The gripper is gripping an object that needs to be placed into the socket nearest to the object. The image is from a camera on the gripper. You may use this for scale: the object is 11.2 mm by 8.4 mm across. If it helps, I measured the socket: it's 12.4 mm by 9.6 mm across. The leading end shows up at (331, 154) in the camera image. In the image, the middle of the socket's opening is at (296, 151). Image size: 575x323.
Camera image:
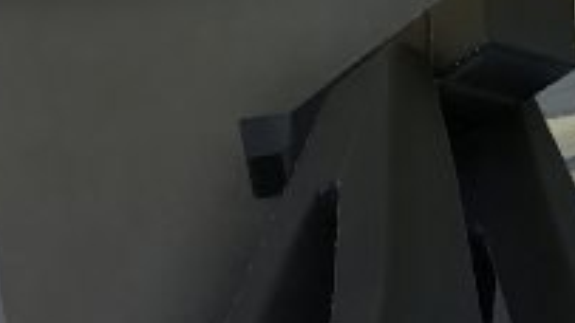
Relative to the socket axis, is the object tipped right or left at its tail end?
Right
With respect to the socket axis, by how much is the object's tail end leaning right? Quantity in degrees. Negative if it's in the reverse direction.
11.1
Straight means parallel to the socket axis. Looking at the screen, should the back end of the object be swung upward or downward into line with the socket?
downward
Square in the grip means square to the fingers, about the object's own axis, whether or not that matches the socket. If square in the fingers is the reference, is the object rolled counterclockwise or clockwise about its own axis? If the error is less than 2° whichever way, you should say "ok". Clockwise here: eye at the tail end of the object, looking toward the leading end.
Counterclockwise
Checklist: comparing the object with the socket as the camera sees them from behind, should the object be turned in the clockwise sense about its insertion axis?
No
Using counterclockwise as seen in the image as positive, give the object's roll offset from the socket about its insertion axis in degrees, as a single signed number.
-16.8
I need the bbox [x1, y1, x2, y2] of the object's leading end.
[287, 111, 373, 197]
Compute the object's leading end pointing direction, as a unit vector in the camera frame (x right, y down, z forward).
[-0.56, 0.39, 0.73]
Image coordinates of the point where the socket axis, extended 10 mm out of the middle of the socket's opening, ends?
(323, 129)
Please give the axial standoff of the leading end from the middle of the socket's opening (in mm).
4
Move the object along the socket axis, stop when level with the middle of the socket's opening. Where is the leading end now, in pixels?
(319, 163)
